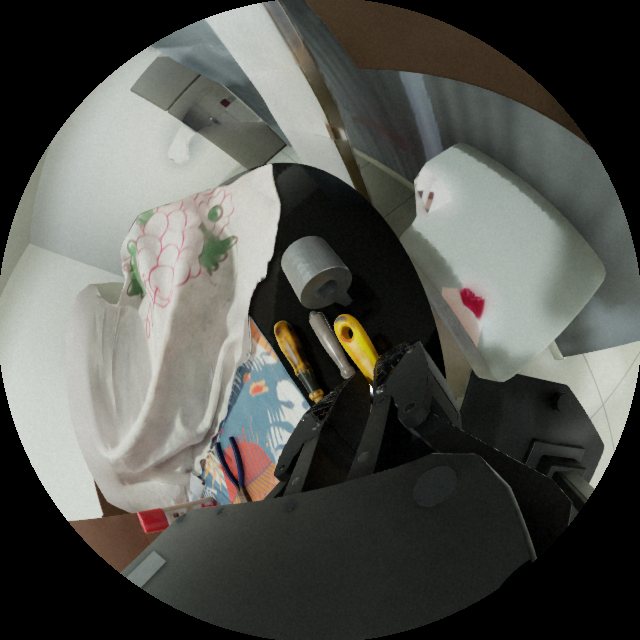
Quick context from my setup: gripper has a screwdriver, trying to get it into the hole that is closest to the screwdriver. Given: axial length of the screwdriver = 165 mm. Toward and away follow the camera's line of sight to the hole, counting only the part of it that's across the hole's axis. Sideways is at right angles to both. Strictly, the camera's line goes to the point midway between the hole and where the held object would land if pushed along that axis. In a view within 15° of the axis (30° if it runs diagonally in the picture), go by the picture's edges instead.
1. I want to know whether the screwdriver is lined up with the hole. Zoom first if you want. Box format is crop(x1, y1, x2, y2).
crop(270, 260, 390, 380)
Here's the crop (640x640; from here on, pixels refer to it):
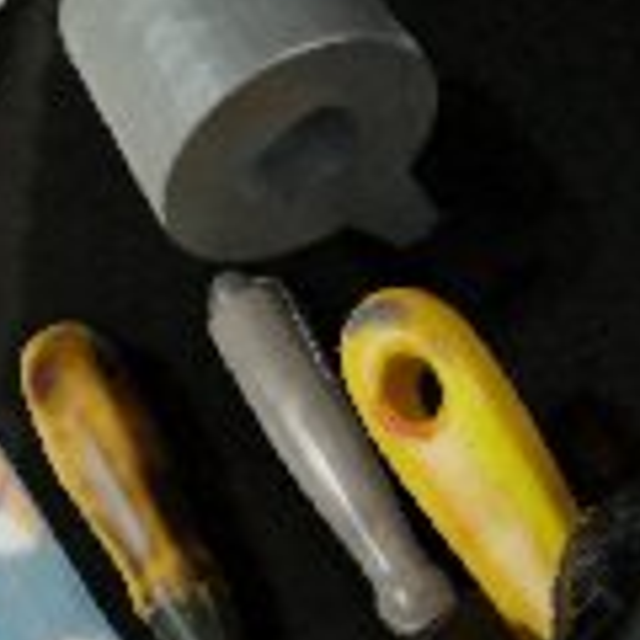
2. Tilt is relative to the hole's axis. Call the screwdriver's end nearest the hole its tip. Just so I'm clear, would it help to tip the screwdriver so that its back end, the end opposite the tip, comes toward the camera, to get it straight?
Yes
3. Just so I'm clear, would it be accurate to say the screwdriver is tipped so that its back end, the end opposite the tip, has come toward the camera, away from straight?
No
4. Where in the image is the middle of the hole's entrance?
(304, 157)
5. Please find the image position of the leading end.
(369, 298)
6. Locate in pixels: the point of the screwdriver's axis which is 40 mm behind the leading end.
(523, 540)
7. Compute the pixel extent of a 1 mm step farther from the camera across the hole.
3.8
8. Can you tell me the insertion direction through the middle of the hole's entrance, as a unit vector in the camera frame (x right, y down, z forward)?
[-0.44, -0.76, 0.48]
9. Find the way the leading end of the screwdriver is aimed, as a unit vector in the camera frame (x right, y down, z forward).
[-0.47, -0.78, 0.41]
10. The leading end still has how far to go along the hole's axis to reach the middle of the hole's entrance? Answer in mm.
25.5 mm
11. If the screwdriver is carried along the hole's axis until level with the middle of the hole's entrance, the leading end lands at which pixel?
(287, 170)
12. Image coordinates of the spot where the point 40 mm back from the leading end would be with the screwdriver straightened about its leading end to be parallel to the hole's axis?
(519, 537)
